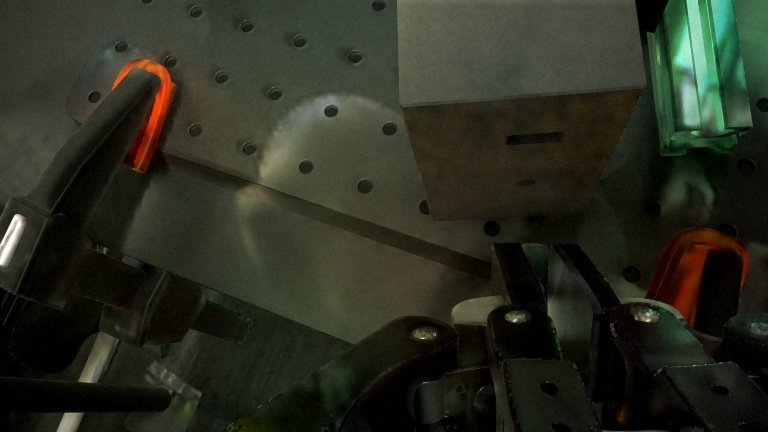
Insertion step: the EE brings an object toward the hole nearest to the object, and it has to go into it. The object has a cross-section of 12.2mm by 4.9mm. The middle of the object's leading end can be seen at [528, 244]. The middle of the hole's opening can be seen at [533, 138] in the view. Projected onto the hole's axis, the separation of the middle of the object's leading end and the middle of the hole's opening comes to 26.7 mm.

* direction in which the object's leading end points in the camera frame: [-0.02, -0.97, 0.23]
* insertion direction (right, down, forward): [-0.02, -0.96, 0.28]
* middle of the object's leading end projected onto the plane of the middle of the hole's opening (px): [520, 150]

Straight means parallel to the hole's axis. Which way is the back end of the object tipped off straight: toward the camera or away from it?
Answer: The back end is tipped away from the camera.

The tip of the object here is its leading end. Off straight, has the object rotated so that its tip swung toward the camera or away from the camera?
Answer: Toward the camera

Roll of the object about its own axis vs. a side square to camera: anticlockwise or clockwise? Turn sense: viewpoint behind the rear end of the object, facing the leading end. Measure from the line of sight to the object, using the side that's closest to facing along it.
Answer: clockwise

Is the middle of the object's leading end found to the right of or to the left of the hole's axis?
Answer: left

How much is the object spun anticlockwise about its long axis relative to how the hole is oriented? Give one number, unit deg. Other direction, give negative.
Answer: -12

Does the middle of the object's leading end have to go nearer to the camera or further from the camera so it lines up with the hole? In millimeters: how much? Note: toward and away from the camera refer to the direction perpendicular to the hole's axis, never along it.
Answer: 7 mm nearer

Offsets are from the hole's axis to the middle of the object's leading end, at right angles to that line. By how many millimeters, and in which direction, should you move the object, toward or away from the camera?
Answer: 7 mm toward the camera
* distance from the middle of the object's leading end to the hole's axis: 8 mm
